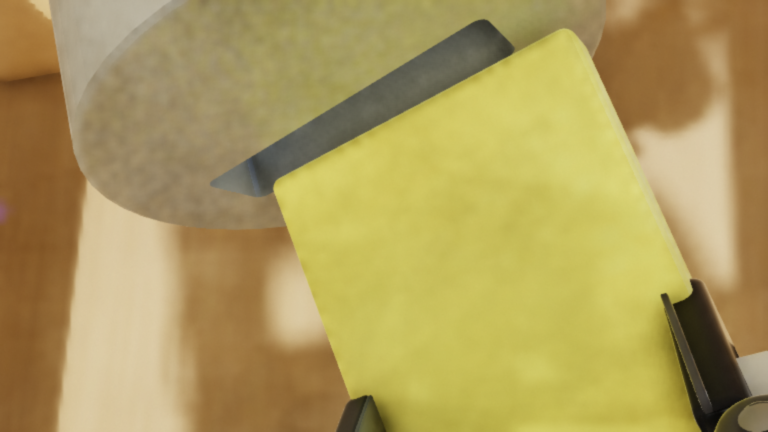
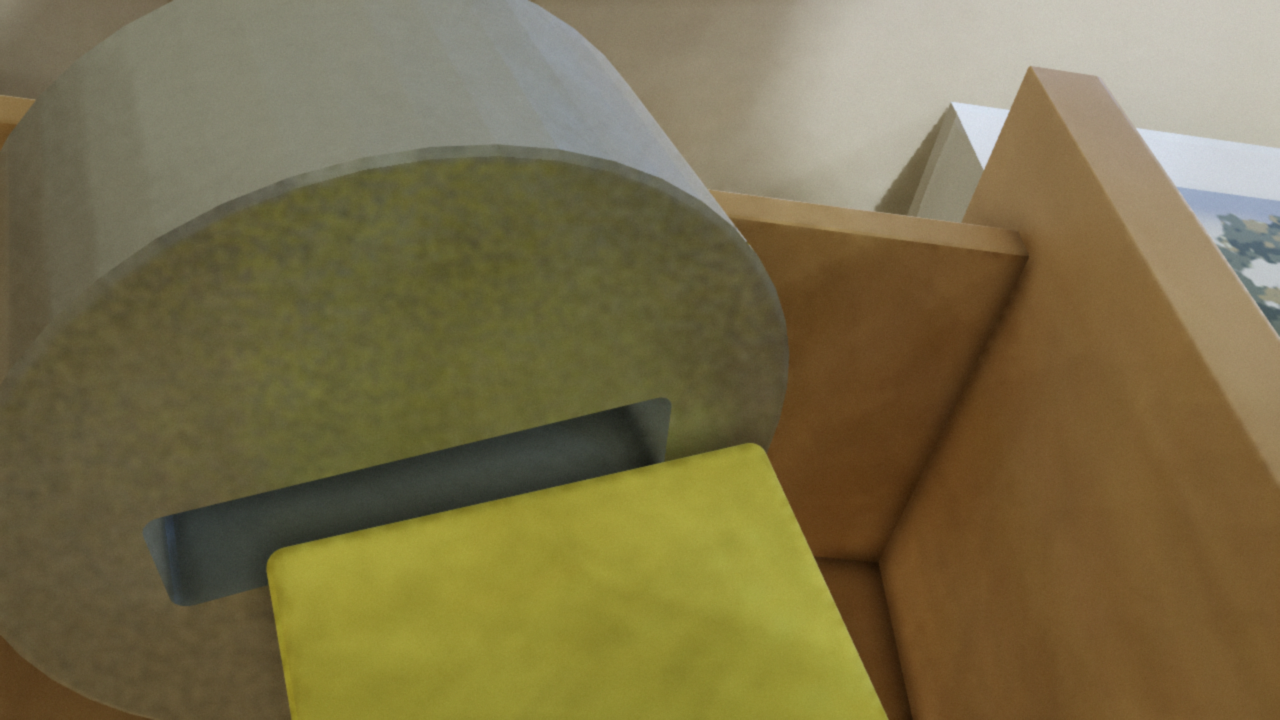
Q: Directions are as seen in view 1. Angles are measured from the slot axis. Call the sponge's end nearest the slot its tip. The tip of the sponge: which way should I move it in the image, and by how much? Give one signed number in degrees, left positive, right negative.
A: -3°
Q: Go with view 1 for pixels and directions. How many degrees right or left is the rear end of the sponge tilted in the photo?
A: 3° right.
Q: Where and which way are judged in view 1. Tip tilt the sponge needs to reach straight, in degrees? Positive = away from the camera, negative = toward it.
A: +12°
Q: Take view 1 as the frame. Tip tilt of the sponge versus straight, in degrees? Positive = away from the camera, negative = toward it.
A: -12°
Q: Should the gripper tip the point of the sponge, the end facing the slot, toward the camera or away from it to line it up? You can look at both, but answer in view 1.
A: Away from it
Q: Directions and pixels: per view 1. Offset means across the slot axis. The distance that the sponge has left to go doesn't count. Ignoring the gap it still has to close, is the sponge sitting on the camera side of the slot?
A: Yes
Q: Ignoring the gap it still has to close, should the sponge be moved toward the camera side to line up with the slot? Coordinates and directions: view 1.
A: No
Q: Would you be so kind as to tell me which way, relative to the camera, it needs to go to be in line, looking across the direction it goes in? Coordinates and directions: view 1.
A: Away from the camera
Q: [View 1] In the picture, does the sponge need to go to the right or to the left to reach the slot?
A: It needs to go to the left.
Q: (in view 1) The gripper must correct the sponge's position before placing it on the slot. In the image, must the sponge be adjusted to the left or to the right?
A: To the left
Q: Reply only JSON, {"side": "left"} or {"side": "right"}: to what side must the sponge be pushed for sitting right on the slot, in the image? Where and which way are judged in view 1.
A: {"side": "left"}
